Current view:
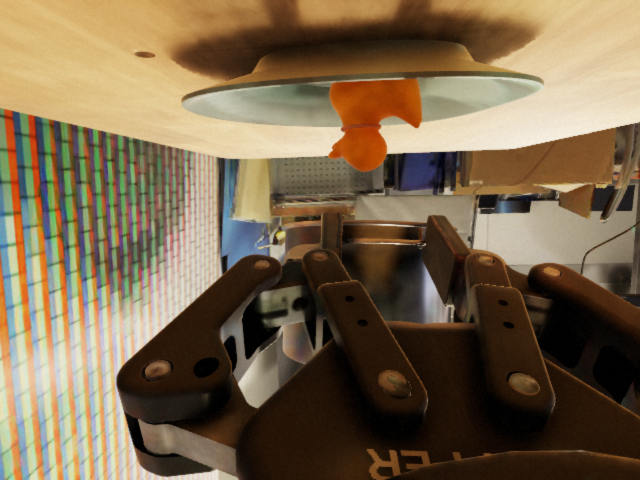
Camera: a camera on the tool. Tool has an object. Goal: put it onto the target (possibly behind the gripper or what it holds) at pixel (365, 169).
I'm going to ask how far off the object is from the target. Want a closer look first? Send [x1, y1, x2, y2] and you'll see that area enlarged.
[210, 80, 490, 360]
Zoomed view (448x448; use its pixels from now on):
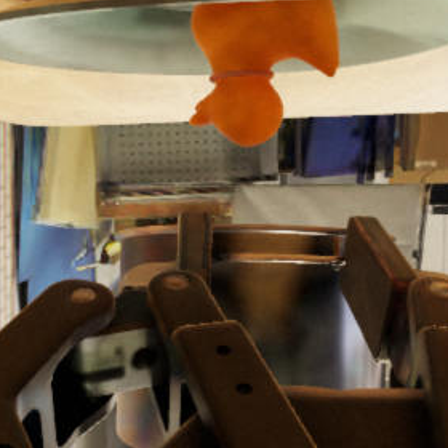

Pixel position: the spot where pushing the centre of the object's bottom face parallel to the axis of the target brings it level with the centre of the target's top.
[249, 142]

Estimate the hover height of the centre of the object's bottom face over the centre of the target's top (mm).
32.5

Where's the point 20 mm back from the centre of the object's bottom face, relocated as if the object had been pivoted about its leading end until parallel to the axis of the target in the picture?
[252, 293]

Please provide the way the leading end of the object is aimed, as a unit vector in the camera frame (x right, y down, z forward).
[0.02, -1.00, 0.05]

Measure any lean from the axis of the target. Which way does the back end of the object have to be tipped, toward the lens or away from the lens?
Away from the lens

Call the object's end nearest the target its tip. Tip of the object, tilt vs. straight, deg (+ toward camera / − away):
-11°

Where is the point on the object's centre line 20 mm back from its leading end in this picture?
[250, 294]

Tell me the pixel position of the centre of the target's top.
[249, 142]

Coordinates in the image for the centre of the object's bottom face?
[251, 237]

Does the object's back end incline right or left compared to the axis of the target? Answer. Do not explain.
Left
